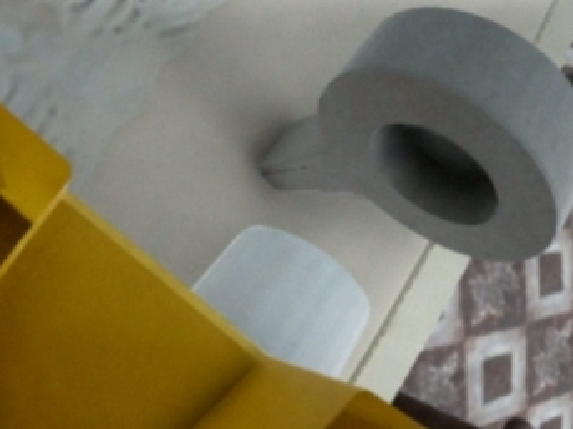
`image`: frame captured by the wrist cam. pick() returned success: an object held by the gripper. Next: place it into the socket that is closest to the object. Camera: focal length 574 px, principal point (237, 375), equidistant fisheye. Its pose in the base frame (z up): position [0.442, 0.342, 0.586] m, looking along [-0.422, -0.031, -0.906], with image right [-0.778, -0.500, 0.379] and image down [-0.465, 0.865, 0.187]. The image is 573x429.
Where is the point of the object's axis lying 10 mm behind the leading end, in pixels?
(265, 333)
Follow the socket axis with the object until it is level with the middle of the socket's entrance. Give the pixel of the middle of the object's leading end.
(399, 137)
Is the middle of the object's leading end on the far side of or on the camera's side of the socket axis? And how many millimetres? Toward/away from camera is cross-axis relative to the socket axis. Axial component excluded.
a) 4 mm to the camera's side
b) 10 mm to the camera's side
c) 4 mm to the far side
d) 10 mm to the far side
a
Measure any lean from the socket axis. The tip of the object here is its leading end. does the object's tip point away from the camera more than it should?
yes
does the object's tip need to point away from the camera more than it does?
no
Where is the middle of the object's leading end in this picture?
(306, 272)
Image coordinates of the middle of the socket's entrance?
(432, 176)
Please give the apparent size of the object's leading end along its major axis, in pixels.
154 px
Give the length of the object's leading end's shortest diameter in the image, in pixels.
57 px
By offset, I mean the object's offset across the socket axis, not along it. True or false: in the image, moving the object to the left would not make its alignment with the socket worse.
False
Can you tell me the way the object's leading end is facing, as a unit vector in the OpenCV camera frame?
[0.55, -0.82, 0.16]
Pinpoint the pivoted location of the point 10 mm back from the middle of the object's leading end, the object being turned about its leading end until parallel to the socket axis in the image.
(263, 334)
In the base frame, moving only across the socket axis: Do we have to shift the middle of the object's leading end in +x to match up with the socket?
No
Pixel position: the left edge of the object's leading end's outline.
(242, 231)
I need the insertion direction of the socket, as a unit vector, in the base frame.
[-0.09, -1.00, 0.00]
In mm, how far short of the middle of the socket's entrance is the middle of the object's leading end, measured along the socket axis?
25 mm
